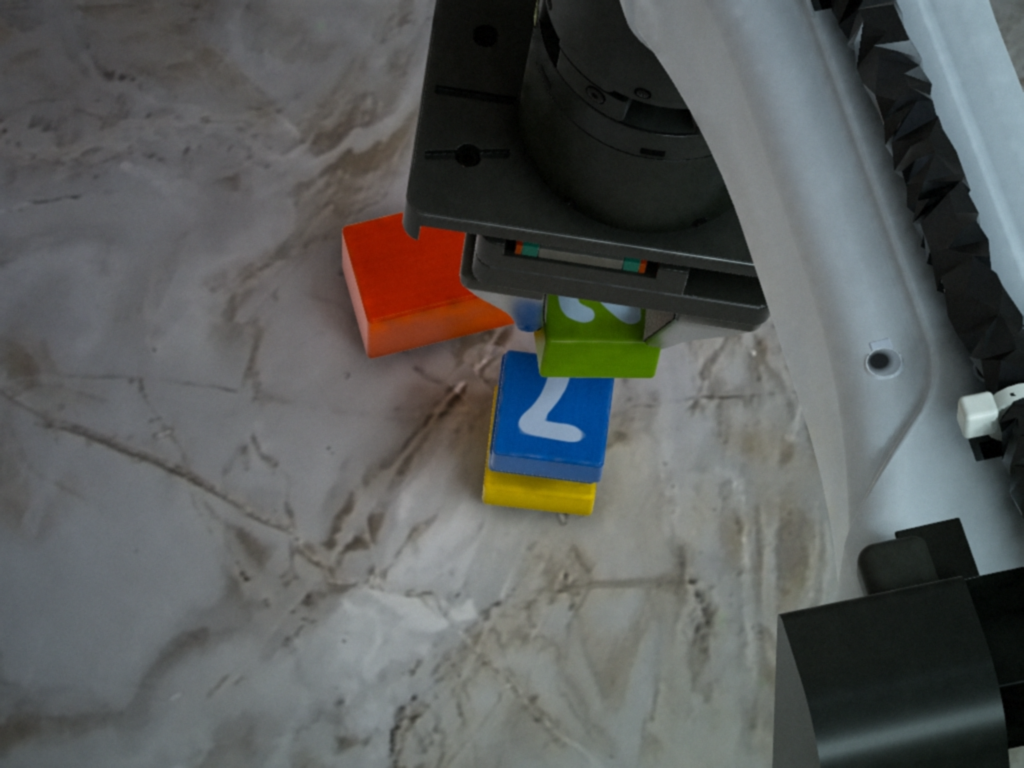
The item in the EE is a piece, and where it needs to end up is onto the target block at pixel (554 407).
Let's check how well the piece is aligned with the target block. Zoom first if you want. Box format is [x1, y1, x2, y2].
[370, 210, 710, 550]
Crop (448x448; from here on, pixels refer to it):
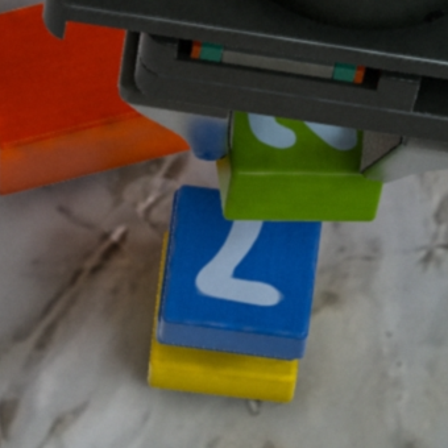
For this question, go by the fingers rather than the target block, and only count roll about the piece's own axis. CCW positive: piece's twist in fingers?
+11°
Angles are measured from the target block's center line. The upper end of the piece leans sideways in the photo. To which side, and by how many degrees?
Right, 2°
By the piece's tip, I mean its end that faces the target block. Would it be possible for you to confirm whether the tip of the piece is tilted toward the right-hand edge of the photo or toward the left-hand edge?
It is tilted toward the left-hand edge.
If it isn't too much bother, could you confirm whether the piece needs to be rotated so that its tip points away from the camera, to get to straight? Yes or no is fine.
Yes
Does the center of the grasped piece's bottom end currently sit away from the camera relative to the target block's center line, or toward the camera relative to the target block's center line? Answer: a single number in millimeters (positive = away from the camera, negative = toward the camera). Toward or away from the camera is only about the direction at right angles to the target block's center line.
11.1
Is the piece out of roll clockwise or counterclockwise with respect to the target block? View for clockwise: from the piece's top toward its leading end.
Counterclockwise
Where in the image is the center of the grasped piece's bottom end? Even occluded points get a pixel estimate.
[291, 166]
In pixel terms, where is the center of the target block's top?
[243, 259]
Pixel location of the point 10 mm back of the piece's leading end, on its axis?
[298, 130]
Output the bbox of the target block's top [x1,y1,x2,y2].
[162, 182, 324, 338]
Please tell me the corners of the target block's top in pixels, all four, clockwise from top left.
[178, 182], [324, 199], [309, 338], [162, 321]
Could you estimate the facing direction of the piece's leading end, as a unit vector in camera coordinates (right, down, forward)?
[-0.12, 0.66, 0.74]
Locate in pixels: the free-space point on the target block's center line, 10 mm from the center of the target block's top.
[246, 242]
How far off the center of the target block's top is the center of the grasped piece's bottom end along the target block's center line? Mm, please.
24.4 mm
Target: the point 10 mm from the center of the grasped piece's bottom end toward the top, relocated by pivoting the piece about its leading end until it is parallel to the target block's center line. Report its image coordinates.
[293, 148]
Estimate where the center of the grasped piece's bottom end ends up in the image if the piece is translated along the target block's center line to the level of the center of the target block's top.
[284, 210]
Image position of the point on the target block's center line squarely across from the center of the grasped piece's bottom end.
[249, 217]
